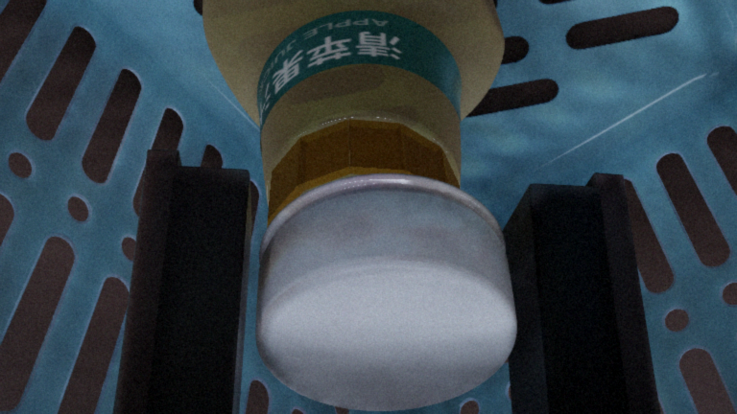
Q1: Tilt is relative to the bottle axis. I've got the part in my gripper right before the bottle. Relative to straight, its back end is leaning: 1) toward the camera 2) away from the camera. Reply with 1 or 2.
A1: 2

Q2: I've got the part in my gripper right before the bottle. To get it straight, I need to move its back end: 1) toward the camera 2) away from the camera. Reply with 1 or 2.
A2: 1

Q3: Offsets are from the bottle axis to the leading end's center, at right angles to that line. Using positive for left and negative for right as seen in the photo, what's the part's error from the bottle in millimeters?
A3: -3 mm
